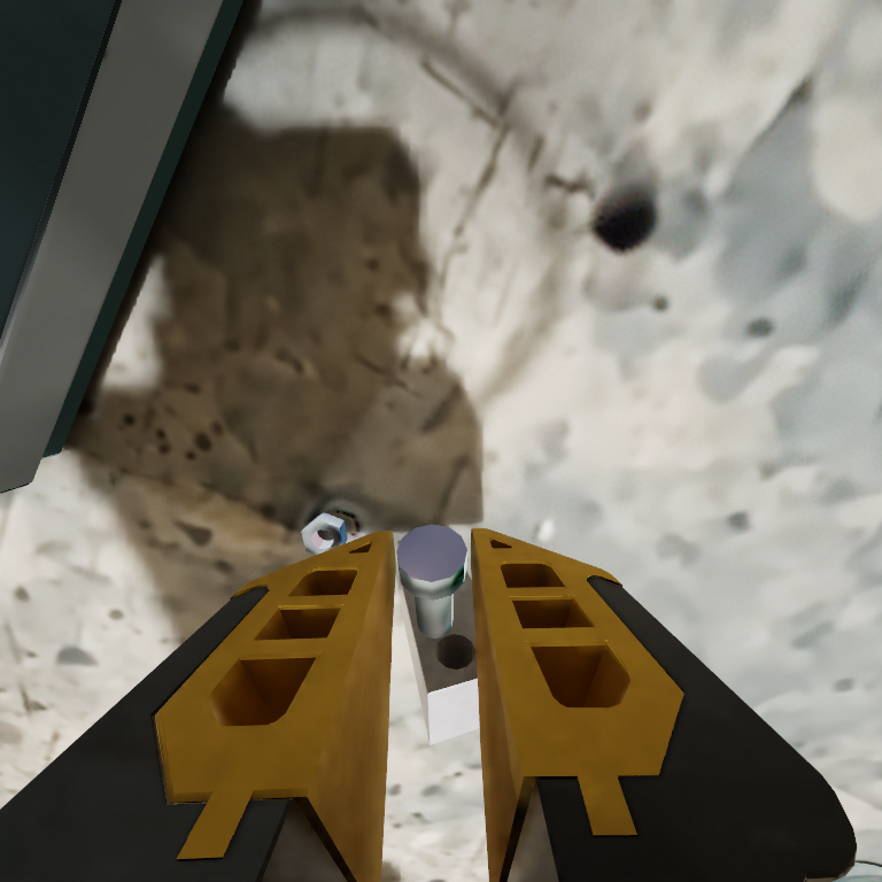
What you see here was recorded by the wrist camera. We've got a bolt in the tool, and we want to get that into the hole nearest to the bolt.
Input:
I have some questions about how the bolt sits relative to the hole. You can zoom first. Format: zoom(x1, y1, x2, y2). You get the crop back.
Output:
zoom(280, 480, 510, 710)
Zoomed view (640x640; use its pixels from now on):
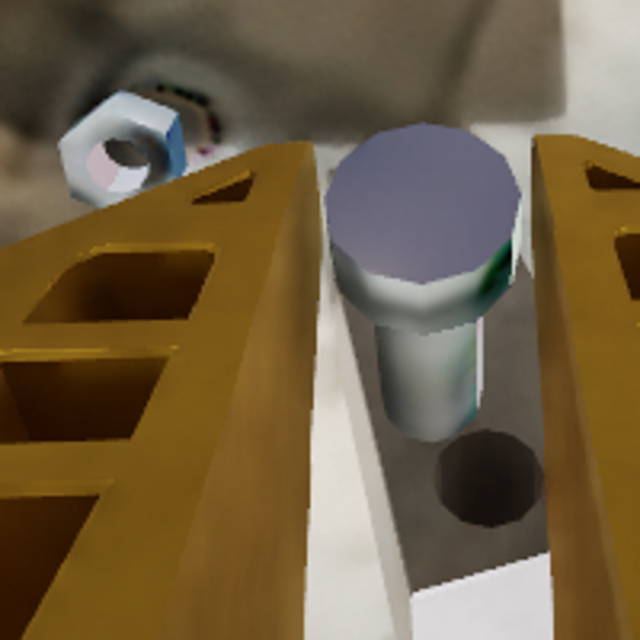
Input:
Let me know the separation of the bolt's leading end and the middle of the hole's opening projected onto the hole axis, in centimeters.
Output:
1.4
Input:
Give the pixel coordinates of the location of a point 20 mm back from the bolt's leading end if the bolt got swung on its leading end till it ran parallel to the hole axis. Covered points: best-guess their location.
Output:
(425, 230)
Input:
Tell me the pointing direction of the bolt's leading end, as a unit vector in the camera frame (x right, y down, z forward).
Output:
[0.02, 0.85, 0.52]
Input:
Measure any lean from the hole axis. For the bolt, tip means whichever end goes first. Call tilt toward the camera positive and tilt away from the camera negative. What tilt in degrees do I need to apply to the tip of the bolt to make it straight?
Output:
+16°
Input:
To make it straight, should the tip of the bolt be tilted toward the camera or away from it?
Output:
The tip should be tilted 16° toward the camera.
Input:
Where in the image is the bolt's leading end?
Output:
(431, 390)
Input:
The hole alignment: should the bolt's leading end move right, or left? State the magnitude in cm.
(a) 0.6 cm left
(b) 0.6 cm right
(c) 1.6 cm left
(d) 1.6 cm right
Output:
b
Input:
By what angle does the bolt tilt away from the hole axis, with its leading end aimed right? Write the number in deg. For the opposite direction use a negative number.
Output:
0
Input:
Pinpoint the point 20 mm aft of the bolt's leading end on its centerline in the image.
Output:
(426, 273)
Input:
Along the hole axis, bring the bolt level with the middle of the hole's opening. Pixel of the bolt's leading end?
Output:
(435, 492)
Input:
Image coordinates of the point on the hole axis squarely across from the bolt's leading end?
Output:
(486, 375)
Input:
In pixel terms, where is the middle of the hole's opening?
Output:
(488, 475)
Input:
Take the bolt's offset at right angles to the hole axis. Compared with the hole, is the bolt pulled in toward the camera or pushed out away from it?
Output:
Pulled in
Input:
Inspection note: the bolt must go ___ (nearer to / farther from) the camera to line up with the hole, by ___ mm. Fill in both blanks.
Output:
Farther from, 2 mm
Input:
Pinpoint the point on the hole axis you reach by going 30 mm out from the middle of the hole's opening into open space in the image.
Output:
(484, 250)
